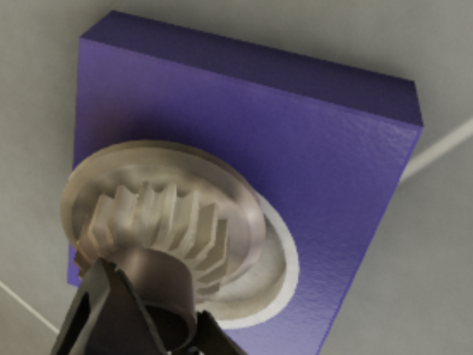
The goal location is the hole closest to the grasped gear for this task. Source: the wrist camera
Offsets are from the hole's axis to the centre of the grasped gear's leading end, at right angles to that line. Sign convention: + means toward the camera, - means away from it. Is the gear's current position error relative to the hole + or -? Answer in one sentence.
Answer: The error is +.
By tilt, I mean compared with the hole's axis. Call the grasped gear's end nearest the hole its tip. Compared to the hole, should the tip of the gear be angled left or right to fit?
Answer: Right.
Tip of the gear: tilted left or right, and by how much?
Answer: Left by 13.9°
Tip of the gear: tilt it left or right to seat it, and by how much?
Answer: Right by 13.9°
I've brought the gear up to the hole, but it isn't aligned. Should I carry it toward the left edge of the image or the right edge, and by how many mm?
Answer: The right edge, 15.5 mm
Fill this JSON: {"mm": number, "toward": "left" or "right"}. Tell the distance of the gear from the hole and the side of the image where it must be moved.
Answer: {"mm": 15.5, "toward": "right"}
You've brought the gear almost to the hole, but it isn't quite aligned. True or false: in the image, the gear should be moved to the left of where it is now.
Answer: False
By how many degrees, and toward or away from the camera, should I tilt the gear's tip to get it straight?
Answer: 2.7 degrees, away from the camera.
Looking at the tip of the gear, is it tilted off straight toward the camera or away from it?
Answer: Toward
